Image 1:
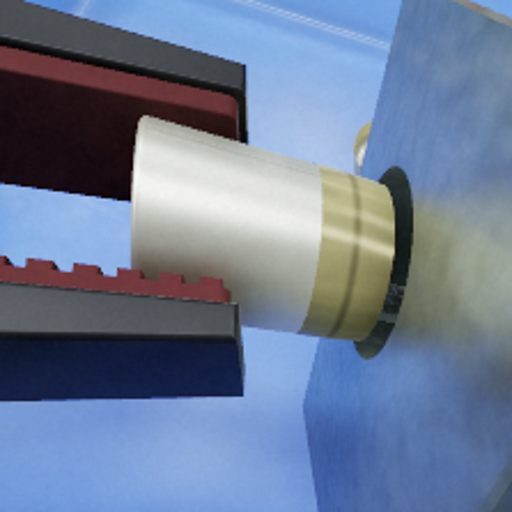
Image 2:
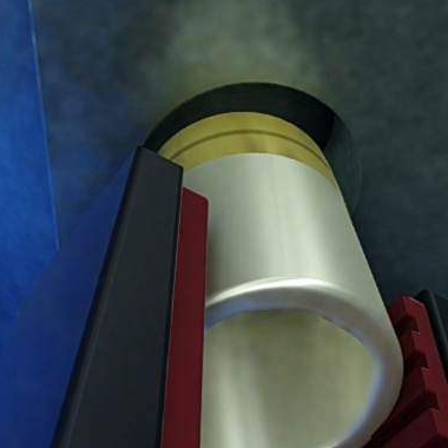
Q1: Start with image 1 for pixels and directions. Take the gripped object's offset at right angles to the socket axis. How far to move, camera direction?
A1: 1.6 mm toward the camera.

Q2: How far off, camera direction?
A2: 1.6 mm too far from the camera.
